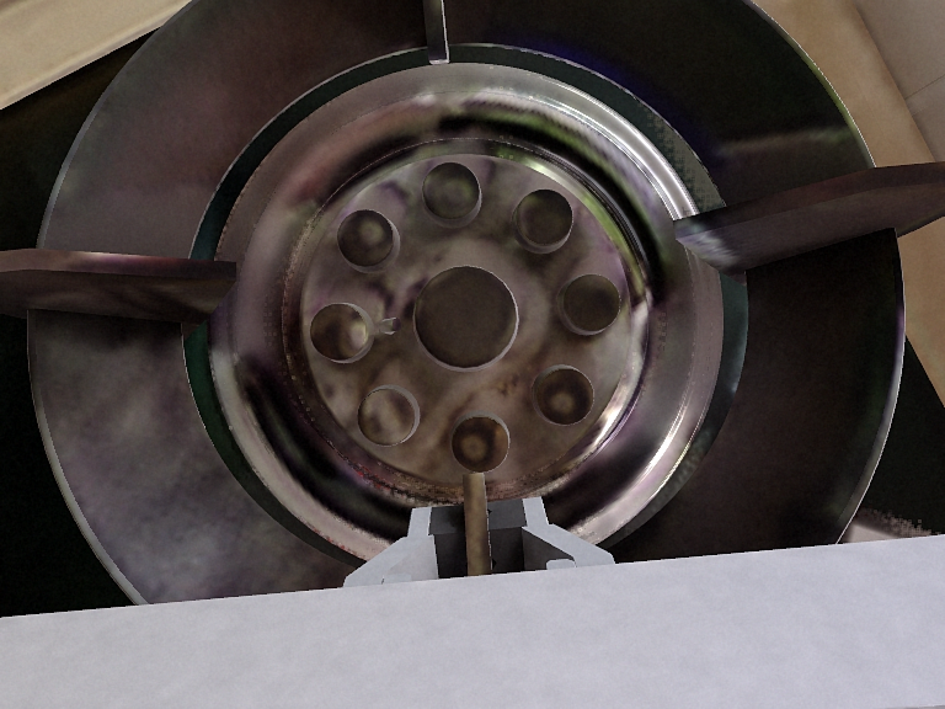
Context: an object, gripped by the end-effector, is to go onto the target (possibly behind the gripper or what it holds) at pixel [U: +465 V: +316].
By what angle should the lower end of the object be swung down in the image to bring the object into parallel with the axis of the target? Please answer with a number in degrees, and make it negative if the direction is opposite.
-12

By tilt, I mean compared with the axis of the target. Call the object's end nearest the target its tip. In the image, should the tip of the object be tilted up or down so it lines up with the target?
up

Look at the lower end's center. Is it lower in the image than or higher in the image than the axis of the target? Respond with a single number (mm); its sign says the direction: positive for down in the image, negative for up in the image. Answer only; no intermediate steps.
0.3

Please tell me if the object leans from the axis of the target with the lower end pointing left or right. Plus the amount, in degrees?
2 degrees right

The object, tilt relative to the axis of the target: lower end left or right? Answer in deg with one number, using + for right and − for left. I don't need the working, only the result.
2
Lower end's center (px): (464, 309)
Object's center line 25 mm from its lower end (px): (460, 286)
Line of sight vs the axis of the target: 4 degrees

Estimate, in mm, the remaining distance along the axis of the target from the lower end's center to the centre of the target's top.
Unclear from nearly end-on: about 24 to 50 mm. A look from the side would settle it.
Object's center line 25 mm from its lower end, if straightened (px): (463, 303)
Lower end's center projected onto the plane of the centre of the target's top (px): (464, 317)
